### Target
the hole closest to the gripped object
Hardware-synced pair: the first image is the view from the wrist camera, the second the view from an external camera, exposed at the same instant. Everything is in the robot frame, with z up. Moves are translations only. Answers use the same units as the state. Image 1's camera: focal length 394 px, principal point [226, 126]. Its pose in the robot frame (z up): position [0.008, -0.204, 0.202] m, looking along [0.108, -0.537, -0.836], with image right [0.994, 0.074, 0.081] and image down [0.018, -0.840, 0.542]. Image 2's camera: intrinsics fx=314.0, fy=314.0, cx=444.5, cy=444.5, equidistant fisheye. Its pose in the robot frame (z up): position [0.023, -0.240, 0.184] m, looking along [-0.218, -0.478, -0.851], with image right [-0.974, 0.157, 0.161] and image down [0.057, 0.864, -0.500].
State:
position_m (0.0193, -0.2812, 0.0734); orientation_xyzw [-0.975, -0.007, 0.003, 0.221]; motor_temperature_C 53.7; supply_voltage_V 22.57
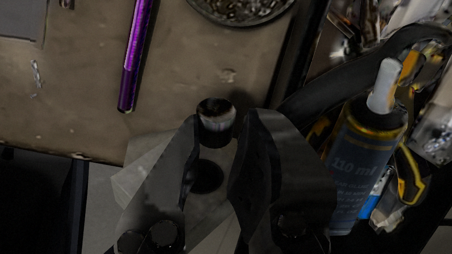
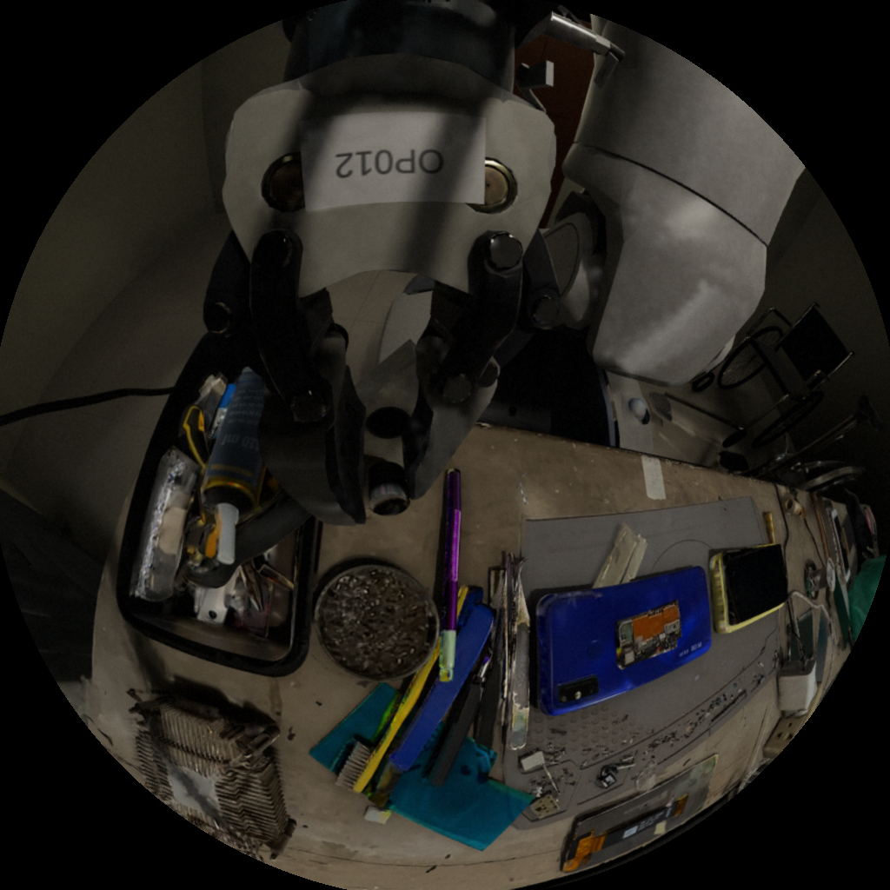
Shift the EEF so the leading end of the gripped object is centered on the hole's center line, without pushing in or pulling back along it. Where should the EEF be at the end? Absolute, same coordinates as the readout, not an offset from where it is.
(0.0157, -0.2802, 0.0700)
